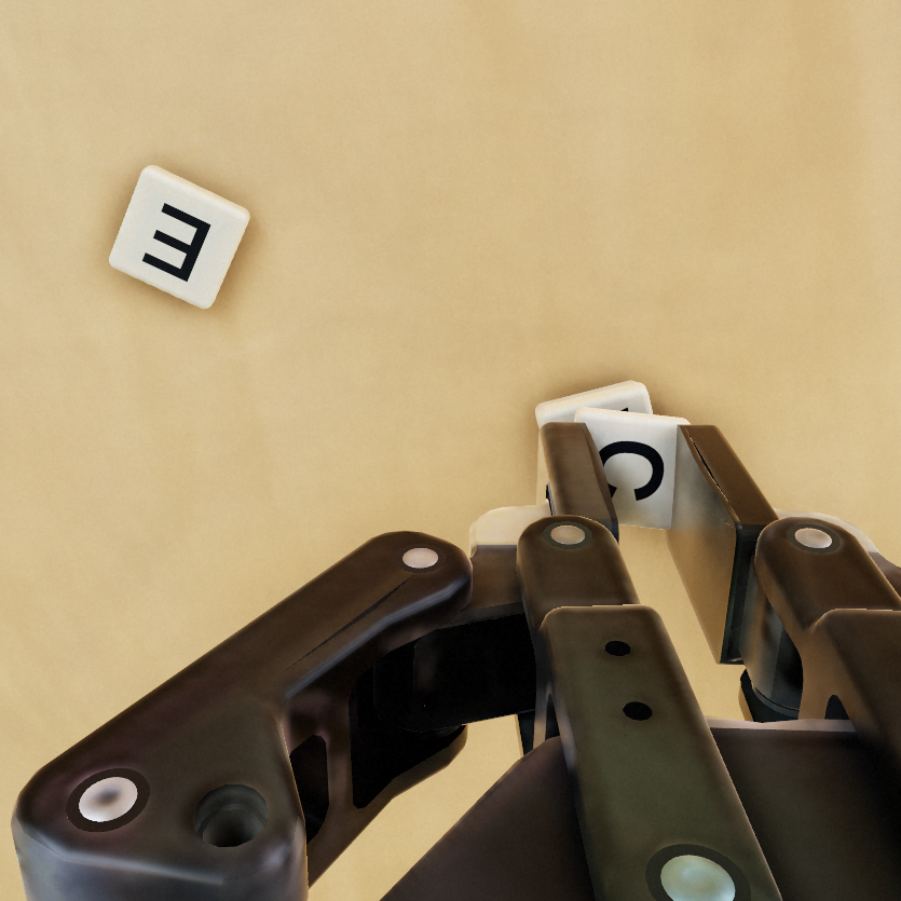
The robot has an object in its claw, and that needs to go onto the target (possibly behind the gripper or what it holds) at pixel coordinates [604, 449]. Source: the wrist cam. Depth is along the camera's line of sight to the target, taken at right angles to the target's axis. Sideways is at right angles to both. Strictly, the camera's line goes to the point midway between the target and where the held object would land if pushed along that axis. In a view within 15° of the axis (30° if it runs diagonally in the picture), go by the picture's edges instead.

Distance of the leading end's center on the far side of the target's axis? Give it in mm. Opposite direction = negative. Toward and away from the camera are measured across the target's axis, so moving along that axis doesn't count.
0

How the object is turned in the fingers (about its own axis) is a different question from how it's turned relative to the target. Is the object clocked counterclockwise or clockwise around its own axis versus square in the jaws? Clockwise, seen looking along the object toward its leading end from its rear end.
Clockwise

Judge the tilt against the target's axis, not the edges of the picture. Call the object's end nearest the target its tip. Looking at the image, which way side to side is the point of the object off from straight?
Left

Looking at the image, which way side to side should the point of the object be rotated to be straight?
Right

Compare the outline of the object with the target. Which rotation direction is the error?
Clockwise

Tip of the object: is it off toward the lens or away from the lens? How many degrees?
Away from the lens, 9°
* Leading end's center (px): (623, 464)
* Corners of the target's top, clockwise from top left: (538, 415), (648, 388), (668, 482), (563, 506)
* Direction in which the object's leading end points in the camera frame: [0.05, -0.26, 0.96]
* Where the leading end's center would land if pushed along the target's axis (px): (616, 443)
